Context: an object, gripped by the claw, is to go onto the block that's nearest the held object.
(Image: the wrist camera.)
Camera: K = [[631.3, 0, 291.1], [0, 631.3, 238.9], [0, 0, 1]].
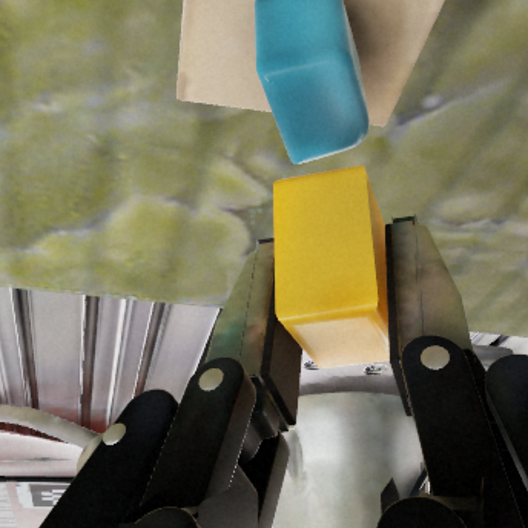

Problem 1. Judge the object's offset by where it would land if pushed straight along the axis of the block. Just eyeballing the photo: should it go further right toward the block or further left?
It should go further left.
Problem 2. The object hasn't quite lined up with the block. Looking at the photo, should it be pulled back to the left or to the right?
It should be pulled back to the left.
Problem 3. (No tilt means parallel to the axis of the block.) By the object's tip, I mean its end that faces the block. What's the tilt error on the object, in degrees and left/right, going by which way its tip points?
2° right
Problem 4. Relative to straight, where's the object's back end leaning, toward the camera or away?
It's leaning away from the camera.
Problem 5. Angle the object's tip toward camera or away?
away
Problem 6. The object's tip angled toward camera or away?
toward
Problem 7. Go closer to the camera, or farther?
Closer.
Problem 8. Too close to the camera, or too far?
Too far.
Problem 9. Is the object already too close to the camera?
No
